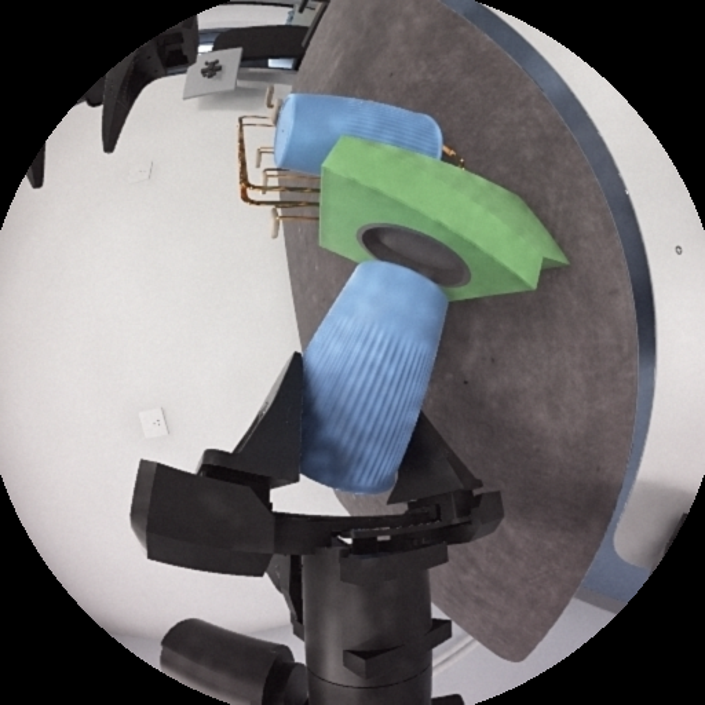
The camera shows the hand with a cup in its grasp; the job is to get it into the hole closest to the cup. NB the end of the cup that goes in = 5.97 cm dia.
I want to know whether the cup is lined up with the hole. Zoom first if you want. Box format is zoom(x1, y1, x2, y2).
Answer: zoom(240, 120, 640, 520)
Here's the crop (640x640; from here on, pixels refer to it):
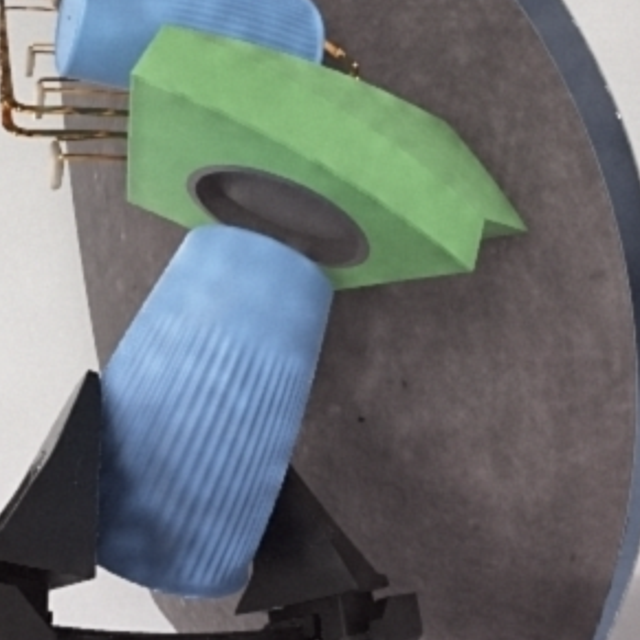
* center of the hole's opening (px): x=276, y=222
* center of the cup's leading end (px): x=260, y=264
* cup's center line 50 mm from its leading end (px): x=207, y=389
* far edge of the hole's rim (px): x=266, y=246
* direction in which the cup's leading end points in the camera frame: [0.40, -0.92, 0.02]
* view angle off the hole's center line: 68.2 deg
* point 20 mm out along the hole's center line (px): x=255, y=270

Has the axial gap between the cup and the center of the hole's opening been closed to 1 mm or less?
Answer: no
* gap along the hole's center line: 15.3 mm
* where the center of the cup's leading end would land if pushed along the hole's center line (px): x=275, y=228

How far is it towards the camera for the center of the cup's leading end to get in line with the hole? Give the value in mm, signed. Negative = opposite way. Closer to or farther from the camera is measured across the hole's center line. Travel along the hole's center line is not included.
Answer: 6.8

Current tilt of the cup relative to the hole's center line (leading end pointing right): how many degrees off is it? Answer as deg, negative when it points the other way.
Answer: -0.2

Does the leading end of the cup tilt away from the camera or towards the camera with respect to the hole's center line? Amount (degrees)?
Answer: away, 3.9 deg

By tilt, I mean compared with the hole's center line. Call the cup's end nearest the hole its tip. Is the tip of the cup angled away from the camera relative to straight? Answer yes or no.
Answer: yes
